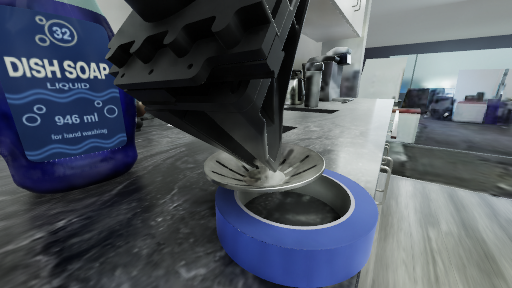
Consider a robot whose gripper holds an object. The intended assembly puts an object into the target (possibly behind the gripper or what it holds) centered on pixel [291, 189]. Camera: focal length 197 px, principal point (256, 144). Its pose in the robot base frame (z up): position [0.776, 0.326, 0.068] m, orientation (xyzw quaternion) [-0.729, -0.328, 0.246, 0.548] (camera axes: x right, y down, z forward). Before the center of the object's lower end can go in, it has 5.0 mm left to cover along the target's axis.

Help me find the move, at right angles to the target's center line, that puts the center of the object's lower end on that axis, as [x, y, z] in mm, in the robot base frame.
[17.2, 10.8, 0.0]

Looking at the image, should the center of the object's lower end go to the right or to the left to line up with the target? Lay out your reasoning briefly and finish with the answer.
Leading end at (264, 179), target at (291, 189)
Gap along the axis ≈ 5.0 mm
Pushed straight in, it lands at (263, 185)
Its miss has a component of 27.8 px to the left
Scale that way ≈ 1.39 px/mm
Offset = 27.8 / 1.39 = 20.0 mm
Answer: Right

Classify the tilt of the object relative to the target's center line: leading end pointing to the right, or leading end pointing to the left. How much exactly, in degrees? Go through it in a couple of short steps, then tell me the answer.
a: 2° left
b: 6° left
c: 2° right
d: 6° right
Leading end at (264, 179)
10 mm back along its center line: (263, 167)
If it were straight, that would be at (264, 166)
The difference has a component of 0.6 px to the left
At about 1.39 px/mm, that's 0.6 / 1.39 = 0.4 mm
Its back end leans asin(0.4 / 10) = 2° that way, so its leading end points to the right
Answer: c

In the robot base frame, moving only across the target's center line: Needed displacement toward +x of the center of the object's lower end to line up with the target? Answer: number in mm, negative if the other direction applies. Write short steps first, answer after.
Move to the right ≈ 20.0 mm, along [0.75, 0.66, 0.00]
Move away from the viewer ≈ -3.3 mm, along [-0.66, 0.75, 0.00]
x: 20.0 × 0.75 + -3.3 × -0.66 = 17.2 mm
Answer: 17.2

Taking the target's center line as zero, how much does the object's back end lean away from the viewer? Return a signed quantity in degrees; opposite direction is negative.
-2

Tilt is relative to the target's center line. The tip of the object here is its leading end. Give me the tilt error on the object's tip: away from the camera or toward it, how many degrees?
Away from the camera, 2°

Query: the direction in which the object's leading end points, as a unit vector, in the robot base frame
[0.01, 0.05, -1.00]

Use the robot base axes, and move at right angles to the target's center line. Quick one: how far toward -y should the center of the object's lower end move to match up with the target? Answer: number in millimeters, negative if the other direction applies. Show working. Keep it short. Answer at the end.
Move to the right ≈ 20.0 mm, along [0.75, 0.66, 0.00]
Move away from the viewer ≈ -3.3 mm, along [-0.66, 0.75, 0.00]
y: 20.0 × 0.66 + -3.3 × 0.75 = 10.7 mm
Answer: -10.7

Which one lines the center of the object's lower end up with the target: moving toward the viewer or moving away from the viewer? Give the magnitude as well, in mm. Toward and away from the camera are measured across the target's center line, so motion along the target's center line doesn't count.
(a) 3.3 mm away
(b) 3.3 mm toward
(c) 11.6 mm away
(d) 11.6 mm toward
b
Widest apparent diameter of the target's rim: 114 px
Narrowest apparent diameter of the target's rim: 57 px
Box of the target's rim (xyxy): [237, 168, 350, 226]
